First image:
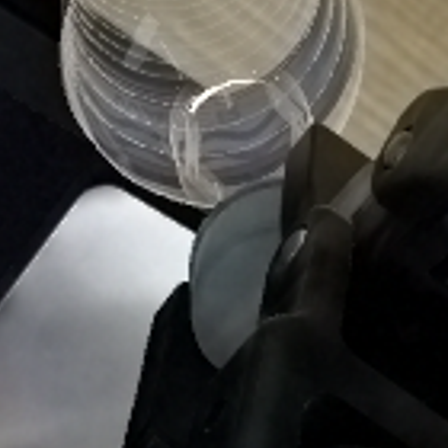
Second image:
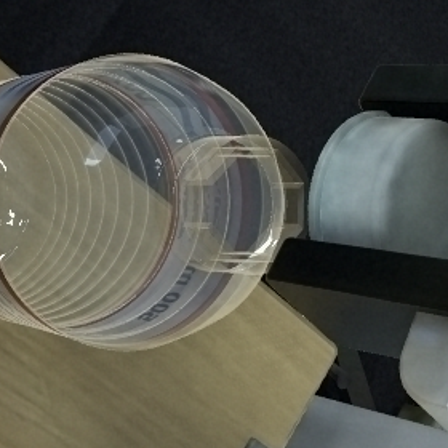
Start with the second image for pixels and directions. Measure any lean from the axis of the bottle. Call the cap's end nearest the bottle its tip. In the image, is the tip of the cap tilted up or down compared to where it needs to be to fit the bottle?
up
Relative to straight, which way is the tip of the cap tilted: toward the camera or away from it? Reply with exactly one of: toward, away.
toward
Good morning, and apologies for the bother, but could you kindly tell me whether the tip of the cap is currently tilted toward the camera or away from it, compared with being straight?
Toward
